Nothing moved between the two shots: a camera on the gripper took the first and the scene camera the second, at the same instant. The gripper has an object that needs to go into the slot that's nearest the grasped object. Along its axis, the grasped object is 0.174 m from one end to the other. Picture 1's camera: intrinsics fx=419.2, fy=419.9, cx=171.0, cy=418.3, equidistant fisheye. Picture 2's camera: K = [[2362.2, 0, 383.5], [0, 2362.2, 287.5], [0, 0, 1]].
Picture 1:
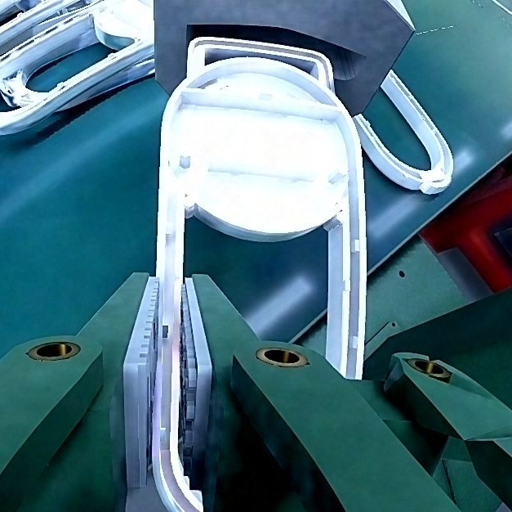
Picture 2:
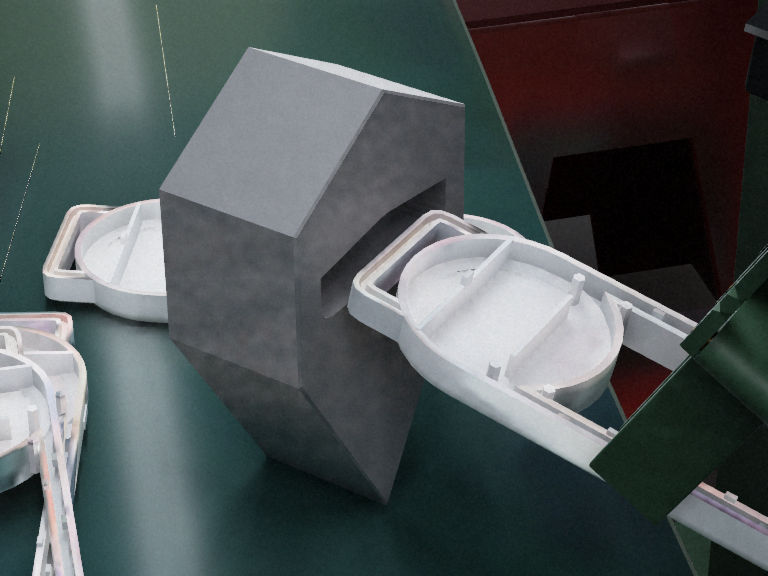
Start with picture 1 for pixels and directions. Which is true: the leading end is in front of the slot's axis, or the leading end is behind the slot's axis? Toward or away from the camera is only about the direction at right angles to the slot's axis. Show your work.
Picture 1: leading end at [258, 50], slot at [277, 47]
Picture 2: leading end at [387, 257], slot at [385, 243]
Let g be the gap along the axis, d the offset away from picture 1's camera, and s the offset to the right in picture 1
s ≈ -6.7 mm
In picture 1 it looks 0.9 mm out along the axis: 0.61 g + 0.79 d + 0.03 s = 0.9
In picture 2 it looks 1.9 mm out along the axis: 0.88 g + 0.37 d + 0.29 s = 1.9
Solving: g = 5.6 mm, d = -2.9 mm
Answer: In front
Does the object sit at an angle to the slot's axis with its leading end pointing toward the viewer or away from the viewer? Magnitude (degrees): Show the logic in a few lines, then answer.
If it were straight, the object would be seen about 38° from end-on
It's seen about 51° from end-on
Its tail end leans 51 - 38 = 13° away from the viewer, so its leading end points toward the viewer
Answer: 13 degrees toward
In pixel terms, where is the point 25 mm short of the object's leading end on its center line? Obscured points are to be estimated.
[261, 105]
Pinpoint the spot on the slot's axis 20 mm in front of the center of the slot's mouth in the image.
[281, 80]
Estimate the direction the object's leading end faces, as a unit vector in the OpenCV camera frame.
[0.03, -0.98, -0.19]
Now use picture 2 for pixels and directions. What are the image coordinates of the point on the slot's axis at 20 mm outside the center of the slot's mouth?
[444, 264]
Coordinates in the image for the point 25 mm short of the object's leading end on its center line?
[462, 297]
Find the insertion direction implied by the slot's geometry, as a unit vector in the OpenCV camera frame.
[-0.83, -0.30, 0.47]
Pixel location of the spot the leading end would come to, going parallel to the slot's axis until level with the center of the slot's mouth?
[371, 251]
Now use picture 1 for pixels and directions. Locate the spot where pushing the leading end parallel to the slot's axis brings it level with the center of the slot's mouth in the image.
[257, 41]
